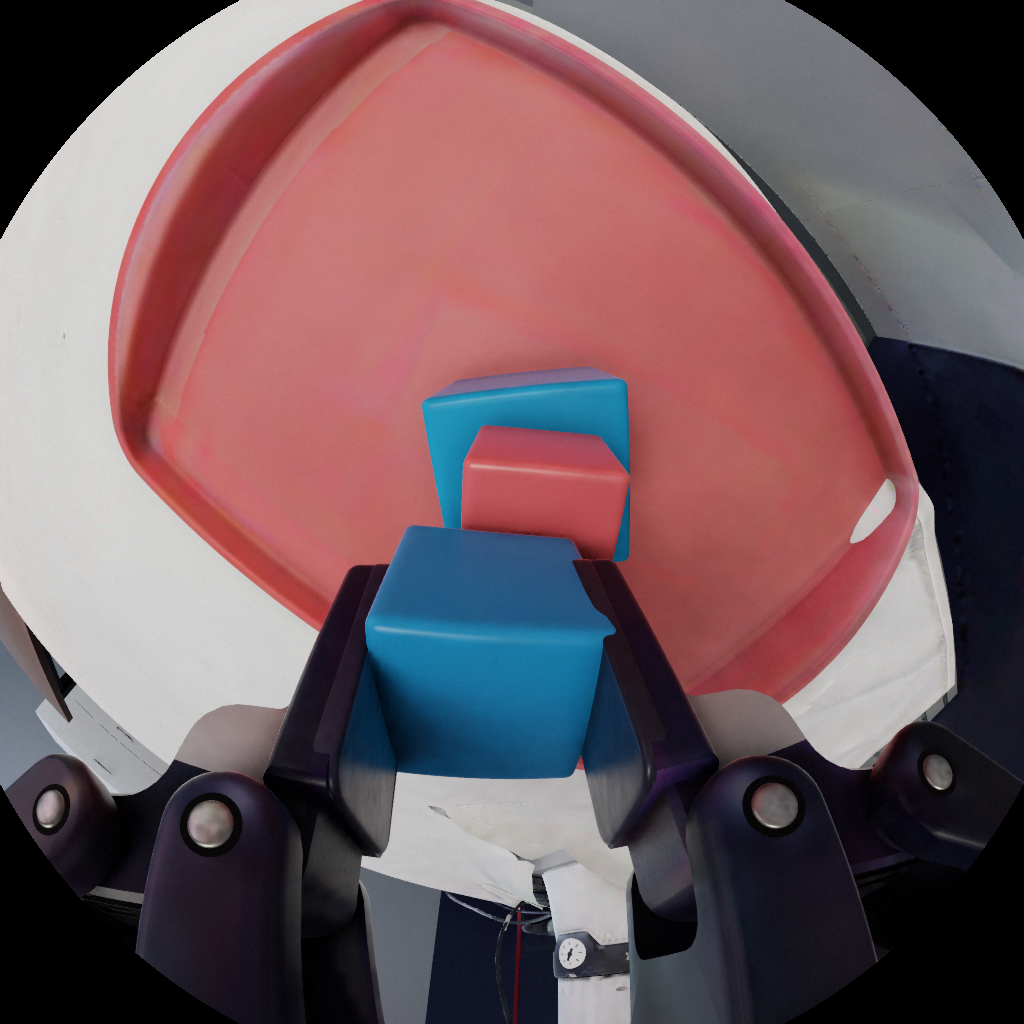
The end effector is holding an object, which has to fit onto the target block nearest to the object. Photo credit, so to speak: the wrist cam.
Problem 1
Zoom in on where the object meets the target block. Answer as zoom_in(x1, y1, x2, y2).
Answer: zoom_in(270, 420, 710, 860)
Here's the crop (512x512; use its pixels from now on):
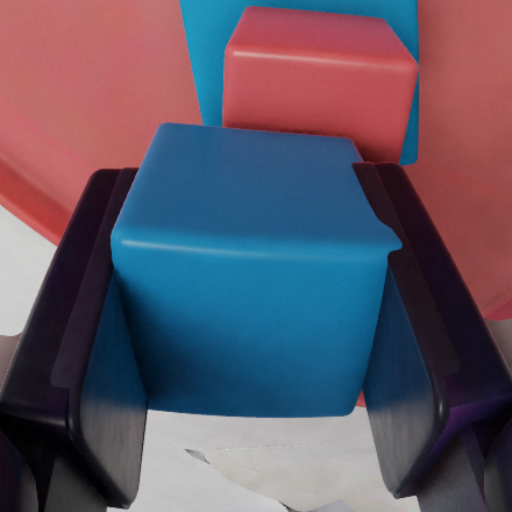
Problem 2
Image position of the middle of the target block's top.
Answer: [314, 142]
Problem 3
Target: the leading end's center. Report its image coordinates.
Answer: [248, 211]
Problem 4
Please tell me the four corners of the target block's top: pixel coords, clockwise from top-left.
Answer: [224, 45], [422, 63], [387, 221], [219, 209]
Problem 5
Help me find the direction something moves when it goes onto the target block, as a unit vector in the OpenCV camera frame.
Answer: [0.03, -0.41, 0.91]
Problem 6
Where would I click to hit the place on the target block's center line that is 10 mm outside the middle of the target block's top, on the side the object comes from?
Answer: [316, 178]
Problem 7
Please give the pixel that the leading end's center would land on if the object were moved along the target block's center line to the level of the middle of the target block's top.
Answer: [250, 195]
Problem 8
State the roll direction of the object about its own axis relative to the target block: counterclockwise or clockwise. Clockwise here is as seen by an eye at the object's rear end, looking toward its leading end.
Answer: clockwise
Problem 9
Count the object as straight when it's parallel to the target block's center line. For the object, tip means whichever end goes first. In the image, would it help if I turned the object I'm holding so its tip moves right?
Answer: Yes
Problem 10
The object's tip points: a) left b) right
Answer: a
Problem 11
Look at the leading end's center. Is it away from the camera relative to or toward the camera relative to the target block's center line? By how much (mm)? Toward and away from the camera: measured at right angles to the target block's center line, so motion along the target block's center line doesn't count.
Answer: away, 10.6 mm
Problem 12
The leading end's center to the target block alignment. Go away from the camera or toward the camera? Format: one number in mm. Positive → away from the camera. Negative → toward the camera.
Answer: -10.6
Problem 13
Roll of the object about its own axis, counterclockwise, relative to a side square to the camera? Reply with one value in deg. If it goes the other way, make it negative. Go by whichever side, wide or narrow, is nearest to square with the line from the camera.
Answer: -6
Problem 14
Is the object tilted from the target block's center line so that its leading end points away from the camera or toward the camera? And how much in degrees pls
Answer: away, 5°
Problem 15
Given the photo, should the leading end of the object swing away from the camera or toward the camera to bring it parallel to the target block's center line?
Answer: toward
